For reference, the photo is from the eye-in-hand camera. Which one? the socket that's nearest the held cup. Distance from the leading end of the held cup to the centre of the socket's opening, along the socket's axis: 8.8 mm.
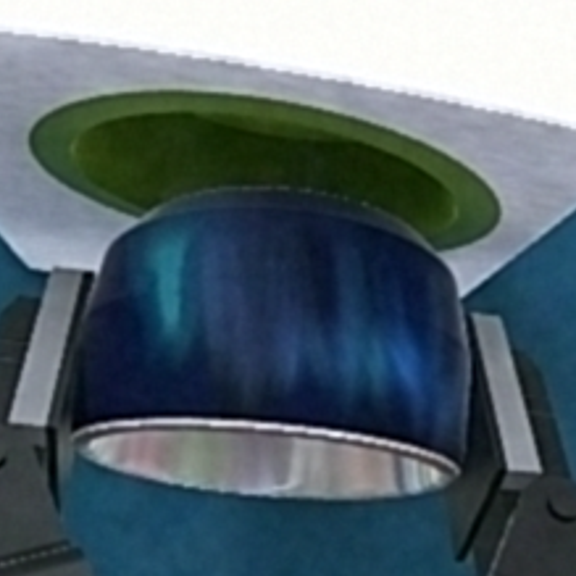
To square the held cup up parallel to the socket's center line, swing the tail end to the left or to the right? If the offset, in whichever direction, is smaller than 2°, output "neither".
left
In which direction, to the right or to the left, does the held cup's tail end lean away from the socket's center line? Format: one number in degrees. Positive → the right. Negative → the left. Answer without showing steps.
4
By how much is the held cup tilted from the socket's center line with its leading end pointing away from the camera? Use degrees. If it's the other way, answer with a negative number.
8
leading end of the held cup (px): (282, 250)
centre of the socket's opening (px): (262, 190)
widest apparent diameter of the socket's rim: 391 px
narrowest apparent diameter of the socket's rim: 120 px
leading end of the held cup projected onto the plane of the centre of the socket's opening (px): (290, 200)
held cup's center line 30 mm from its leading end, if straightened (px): (254, 428)
